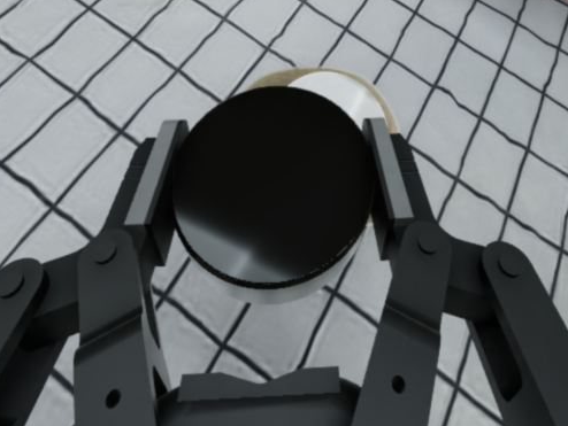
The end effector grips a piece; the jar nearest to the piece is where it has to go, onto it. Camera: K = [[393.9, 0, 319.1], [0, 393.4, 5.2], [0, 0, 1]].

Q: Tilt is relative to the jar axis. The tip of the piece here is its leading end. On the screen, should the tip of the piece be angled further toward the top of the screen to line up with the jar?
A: Yes

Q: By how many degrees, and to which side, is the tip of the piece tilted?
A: 6.4° to the right

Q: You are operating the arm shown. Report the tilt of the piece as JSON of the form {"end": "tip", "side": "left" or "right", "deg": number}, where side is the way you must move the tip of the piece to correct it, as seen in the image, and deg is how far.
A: {"end": "tip", "side": "left", "deg": 6.4}

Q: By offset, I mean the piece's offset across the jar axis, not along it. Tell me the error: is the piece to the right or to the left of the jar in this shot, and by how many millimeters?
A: To the left, 22.9 millimeters

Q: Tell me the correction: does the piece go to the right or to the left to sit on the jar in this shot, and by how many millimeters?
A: To the right, 22.9 millimeters

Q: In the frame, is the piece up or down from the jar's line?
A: It's down from the line in the frame.

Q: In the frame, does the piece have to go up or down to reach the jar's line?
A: It has to go up in the frame.

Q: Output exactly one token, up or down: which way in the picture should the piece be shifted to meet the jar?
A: up
